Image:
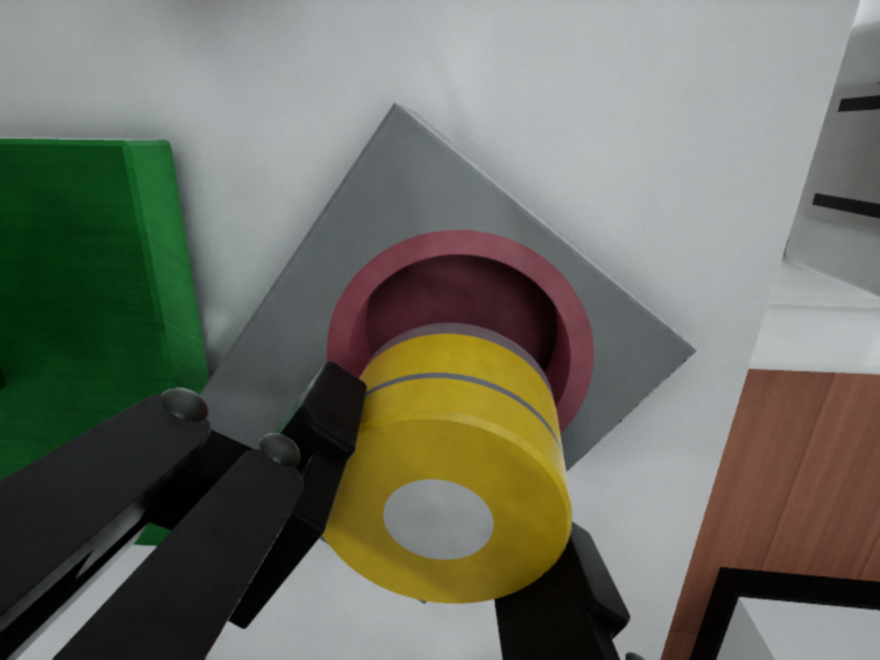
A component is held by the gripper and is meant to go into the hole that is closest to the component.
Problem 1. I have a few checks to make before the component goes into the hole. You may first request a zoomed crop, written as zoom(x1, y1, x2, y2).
zoom(250, 180, 660, 590)
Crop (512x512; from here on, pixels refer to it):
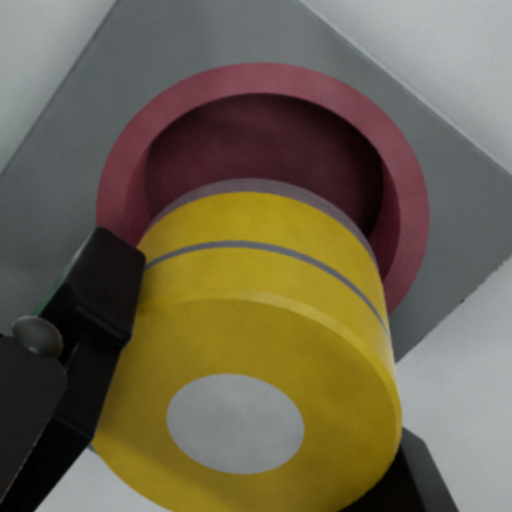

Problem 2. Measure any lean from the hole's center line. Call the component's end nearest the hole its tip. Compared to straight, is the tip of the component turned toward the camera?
Yes

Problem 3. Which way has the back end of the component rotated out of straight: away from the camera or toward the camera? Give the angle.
Away from the camera, 6°

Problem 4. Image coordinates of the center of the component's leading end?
[254, 287]

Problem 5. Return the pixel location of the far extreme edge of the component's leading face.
[249, 379]

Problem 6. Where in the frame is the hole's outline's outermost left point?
[123, 219]

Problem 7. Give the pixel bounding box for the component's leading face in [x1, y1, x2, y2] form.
[134, 178, 379, 380]

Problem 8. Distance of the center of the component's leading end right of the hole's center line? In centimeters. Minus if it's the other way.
-0.02

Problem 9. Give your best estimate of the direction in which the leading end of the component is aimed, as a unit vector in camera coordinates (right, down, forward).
[0.11, -0.45, 0.88]

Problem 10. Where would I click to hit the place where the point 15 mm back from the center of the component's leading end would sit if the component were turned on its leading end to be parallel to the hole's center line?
[250, 345]

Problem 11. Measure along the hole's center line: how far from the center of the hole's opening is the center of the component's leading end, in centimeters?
0.24 cm

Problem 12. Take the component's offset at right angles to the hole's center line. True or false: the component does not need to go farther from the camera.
True

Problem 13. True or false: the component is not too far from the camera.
False

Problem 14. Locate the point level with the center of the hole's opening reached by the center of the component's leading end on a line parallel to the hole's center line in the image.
[255, 280]

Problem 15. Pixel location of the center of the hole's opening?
[260, 229]

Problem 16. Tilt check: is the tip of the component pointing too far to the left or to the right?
right

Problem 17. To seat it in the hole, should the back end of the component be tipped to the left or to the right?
right

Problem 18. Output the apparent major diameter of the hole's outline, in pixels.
276 px

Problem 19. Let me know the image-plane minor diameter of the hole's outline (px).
252 px

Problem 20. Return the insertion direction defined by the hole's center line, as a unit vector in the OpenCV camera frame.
[0.06, -0.35, 0.93]
